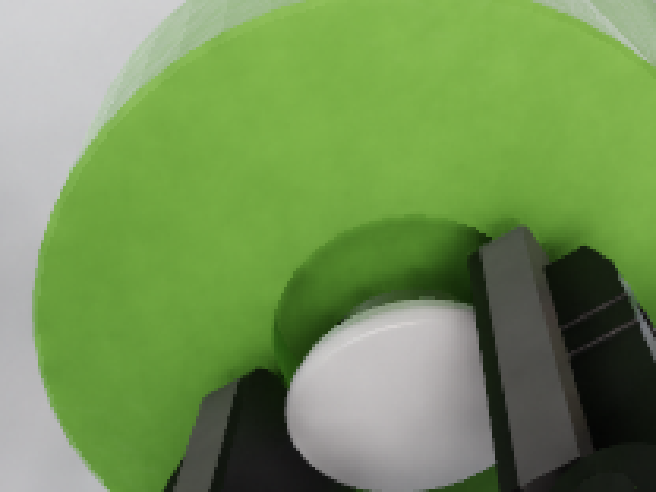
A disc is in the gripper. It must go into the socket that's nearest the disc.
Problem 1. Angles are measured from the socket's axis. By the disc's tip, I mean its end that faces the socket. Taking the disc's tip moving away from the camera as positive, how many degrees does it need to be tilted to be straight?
9.3°
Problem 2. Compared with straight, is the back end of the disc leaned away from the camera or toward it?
Away from the camera
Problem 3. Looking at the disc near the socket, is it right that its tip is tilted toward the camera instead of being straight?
Yes
